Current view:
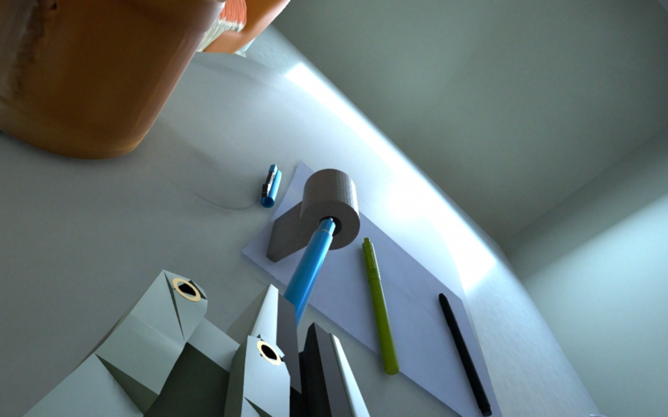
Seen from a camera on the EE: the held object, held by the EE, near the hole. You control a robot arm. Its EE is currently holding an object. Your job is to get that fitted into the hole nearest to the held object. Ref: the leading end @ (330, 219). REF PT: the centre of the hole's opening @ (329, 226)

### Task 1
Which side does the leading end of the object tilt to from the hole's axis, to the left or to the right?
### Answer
Right
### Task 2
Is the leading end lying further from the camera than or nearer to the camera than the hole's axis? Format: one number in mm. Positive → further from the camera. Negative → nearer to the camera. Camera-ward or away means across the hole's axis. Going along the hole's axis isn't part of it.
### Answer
-14.1
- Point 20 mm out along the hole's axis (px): (329, 244)
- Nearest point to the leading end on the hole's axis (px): (329, 237)
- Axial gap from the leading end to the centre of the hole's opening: 12.8 mm
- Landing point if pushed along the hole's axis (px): (330, 208)
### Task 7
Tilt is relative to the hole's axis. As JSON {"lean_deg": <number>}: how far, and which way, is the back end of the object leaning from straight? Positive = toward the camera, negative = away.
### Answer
{"lean_deg": 6}
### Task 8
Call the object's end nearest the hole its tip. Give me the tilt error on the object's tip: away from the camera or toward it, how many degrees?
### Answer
Away from the camera, 6°
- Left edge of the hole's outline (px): (317, 226)
